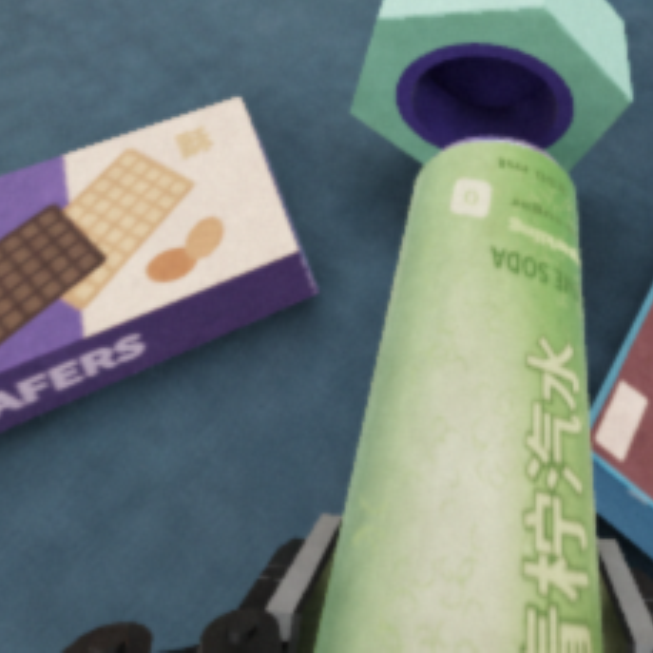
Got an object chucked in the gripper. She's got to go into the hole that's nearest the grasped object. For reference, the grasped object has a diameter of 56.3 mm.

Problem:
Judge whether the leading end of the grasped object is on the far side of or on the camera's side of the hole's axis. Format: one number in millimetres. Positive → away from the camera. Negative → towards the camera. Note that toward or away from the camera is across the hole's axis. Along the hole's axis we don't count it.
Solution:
-2.9
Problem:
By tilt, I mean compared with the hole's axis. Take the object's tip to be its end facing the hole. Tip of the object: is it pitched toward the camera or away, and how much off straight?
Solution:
Away, 6°
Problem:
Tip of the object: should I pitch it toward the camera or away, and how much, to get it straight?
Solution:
Toward, 6°
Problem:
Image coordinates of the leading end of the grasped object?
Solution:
(495, 182)
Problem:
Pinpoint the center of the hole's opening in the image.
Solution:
(483, 108)
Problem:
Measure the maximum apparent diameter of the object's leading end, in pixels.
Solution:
140
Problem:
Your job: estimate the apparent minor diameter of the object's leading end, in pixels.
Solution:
89
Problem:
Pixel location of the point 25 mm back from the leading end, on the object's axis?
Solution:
(491, 242)
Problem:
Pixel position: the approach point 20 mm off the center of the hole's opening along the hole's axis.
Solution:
(478, 148)
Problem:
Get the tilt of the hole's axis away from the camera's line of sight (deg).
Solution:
50
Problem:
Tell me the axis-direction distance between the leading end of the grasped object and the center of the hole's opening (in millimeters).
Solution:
36.1
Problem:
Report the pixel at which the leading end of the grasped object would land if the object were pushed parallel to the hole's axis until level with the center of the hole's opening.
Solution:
(503, 106)
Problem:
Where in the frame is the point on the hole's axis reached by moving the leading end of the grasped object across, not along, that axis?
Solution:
(474, 184)
